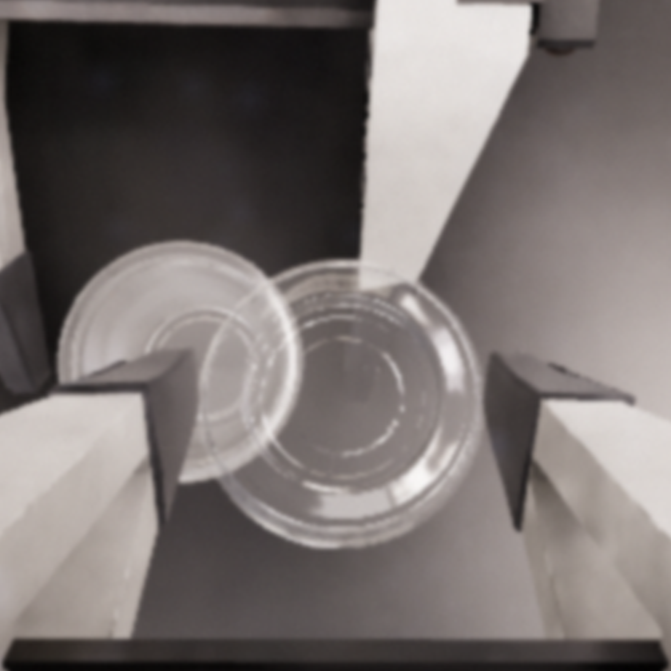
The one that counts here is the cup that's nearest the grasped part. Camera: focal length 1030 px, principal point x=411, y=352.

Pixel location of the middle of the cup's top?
x=180, y=361
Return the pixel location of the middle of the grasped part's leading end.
x=342, y=400
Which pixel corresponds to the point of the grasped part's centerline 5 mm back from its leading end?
x=342, y=394
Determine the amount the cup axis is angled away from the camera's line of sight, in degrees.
9°
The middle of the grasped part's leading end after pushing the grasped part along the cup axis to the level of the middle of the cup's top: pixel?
x=342, y=400
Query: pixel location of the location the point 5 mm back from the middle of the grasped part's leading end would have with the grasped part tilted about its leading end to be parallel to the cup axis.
x=342, y=400
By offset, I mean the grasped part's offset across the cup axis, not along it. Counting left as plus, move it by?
29 mm
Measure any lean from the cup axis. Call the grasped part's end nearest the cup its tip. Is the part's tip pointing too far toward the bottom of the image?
Yes
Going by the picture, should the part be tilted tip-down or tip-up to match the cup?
tip-up
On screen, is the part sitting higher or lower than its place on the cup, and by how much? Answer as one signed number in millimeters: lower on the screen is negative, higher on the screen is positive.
-7 mm
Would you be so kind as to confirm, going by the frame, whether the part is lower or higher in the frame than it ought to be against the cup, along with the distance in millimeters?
Lower, 7 mm
